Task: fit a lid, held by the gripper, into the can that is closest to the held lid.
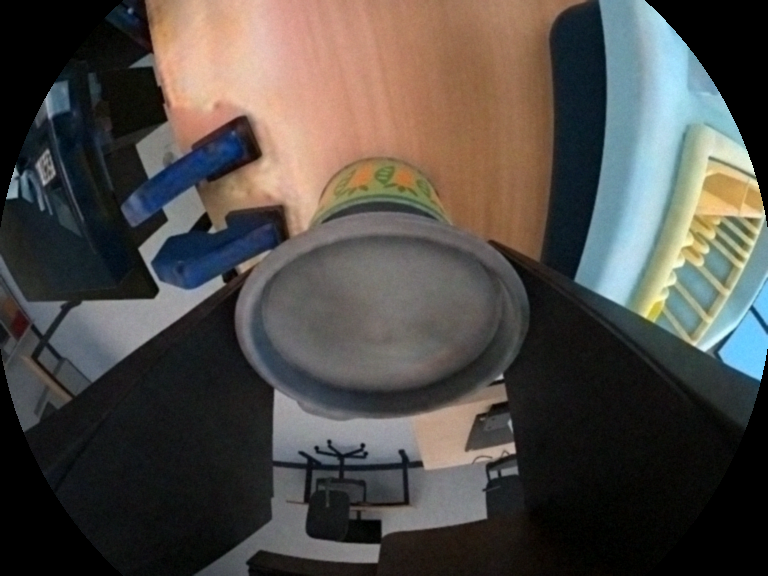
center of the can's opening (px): (381, 281)
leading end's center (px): (382, 328)
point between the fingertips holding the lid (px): (374, 257)
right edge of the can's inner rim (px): (463, 279)
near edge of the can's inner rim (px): (379, 201)
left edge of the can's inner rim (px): (299, 282)
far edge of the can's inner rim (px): (382, 335)
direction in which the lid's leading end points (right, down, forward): [-0.03, -0.63, 0.78]
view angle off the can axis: 39 deg

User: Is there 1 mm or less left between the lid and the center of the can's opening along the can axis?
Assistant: no
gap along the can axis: 33.0 mm
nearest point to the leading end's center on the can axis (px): (382, 356)
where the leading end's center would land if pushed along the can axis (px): (380, 253)

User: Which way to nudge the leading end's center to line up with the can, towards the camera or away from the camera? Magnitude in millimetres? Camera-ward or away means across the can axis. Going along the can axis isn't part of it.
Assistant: 11.9 mm away

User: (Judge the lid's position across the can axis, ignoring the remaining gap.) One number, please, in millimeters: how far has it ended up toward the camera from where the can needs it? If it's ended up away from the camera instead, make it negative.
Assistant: +11.9 mm
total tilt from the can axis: 1 deg
